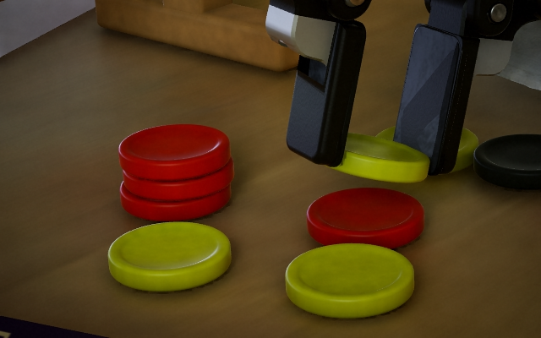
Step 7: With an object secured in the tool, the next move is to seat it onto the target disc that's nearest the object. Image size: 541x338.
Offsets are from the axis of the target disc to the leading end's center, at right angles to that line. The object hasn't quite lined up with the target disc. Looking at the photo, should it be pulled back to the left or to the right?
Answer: It should be pulled back to the left.
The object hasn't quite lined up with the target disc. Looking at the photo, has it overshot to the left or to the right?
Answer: It has overshot to the right.
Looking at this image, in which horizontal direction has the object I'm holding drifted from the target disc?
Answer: To the right.
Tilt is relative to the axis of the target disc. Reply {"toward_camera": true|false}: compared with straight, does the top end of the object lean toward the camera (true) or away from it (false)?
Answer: {"toward_camera": false}
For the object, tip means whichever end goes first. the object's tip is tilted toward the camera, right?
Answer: yes
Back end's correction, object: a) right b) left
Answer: b
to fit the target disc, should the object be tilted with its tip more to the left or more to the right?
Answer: right
